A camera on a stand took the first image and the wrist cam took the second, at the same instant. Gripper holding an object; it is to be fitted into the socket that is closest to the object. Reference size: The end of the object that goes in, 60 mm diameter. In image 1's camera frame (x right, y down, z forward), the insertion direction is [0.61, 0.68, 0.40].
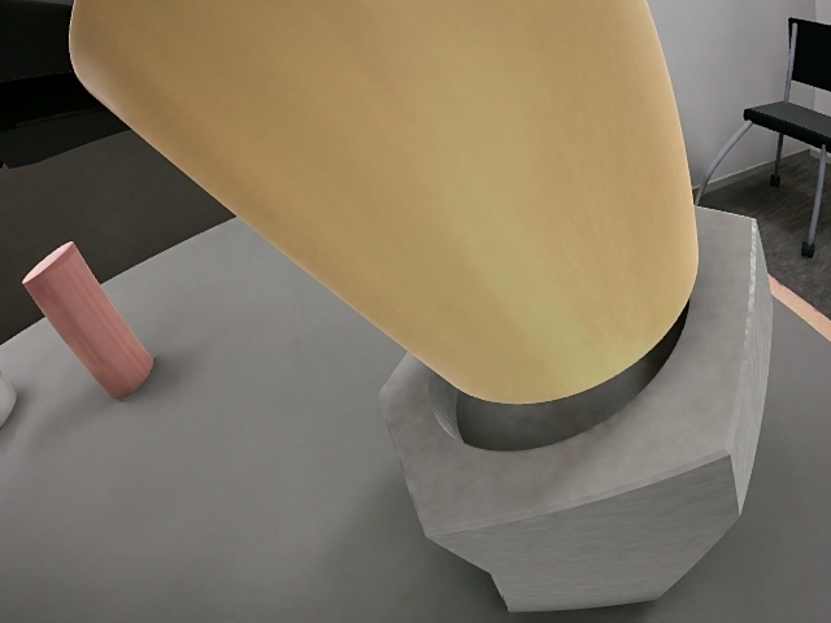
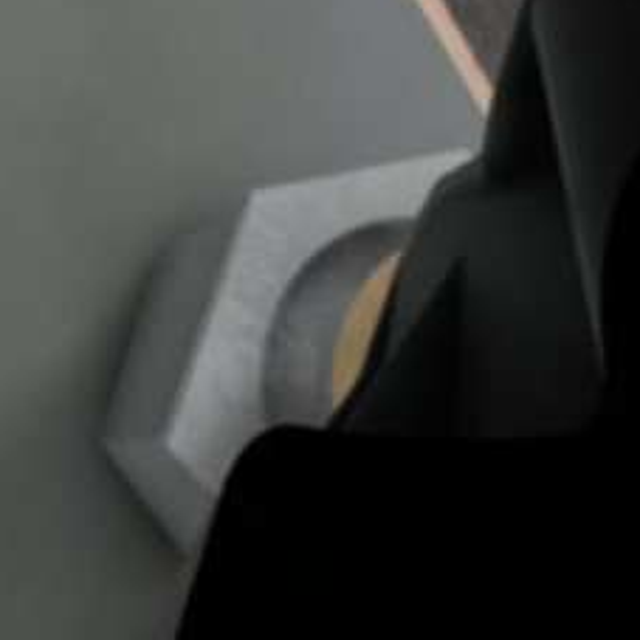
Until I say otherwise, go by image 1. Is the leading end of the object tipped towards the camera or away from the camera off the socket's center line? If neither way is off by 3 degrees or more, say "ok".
away

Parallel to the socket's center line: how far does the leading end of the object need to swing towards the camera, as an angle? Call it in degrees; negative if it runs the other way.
5.2

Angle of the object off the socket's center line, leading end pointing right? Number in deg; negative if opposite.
-2.5

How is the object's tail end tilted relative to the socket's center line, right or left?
right

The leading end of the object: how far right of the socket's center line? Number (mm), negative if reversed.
6.1

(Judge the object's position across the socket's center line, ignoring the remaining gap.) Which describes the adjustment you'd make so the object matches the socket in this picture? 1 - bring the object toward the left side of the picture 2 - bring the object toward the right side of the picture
1

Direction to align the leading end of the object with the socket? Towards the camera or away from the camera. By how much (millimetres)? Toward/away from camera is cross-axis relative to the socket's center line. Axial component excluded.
5.1 mm away

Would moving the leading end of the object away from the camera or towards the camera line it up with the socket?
away
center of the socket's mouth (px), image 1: [546, 320]
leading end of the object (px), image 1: [556, 281]
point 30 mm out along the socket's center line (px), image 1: [470, 213]
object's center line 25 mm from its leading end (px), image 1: [494, 177]
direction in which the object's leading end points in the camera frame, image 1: [0.57, 0.66, 0.49]
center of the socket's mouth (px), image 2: [413, 368]
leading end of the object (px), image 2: [465, 374]
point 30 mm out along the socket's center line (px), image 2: [462, 366]
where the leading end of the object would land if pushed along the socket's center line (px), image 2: [448, 375]
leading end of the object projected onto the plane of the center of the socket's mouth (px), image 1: [577, 316]
